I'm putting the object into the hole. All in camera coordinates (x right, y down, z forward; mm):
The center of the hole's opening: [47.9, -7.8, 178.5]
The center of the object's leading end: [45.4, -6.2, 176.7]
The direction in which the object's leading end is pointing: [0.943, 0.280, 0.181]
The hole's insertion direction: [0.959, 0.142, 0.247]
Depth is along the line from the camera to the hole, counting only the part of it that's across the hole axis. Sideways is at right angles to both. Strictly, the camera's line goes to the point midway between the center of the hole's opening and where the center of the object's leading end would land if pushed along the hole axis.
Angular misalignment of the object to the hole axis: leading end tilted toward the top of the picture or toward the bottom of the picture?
down

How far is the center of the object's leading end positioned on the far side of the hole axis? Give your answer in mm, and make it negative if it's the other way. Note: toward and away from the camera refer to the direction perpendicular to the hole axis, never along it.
-1.3

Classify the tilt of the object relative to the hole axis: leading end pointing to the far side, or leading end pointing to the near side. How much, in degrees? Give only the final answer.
near side, 4.4°

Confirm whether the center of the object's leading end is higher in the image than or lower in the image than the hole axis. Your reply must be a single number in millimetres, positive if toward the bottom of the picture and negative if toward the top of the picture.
1.9
